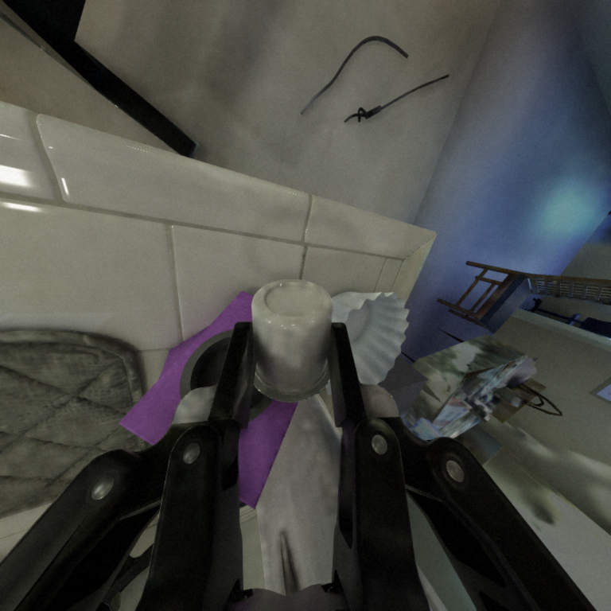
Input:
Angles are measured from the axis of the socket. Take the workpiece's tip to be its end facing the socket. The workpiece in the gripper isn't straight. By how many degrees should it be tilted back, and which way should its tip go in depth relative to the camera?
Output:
15.8°, tip away from the camera
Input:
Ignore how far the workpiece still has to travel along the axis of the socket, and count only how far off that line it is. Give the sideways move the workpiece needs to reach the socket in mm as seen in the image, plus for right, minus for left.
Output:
-34 mm
